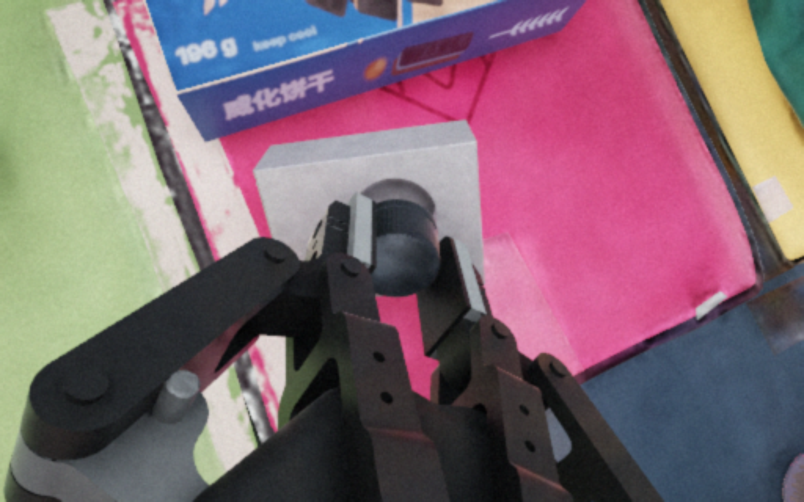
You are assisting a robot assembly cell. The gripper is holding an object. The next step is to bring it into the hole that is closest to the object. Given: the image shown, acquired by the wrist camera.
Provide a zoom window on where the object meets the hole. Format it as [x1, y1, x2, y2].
[320, 140, 500, 320]
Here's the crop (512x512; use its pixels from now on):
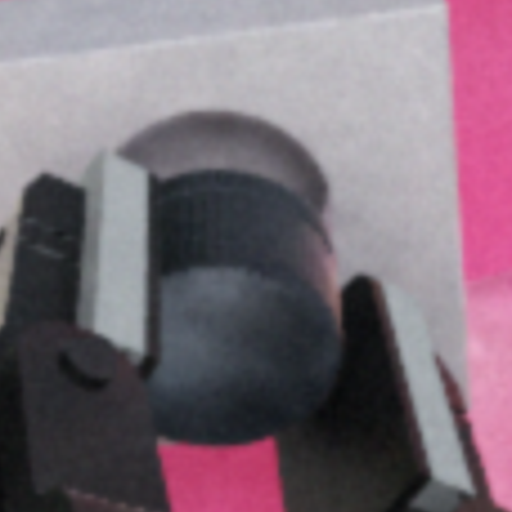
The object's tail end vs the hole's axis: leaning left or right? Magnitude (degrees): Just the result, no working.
0 degrees
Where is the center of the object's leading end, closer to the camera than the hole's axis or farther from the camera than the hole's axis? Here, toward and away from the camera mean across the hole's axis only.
closer
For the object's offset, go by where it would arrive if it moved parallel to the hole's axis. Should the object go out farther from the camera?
Yes
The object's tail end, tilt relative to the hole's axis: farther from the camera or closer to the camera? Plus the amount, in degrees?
farther, 10 degrees
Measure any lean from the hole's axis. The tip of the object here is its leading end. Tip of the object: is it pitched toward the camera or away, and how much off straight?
Toward, 10°
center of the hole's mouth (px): [212, 224]
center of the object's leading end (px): [217, 265]
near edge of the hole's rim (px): [210, 109]
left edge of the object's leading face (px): [97, 266]
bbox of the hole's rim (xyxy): [89, 110, 332, 329]
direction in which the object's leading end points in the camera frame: [-0.01, -0.63, 0.78]
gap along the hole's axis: 0.0202 m
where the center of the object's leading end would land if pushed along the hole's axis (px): [216, 197]
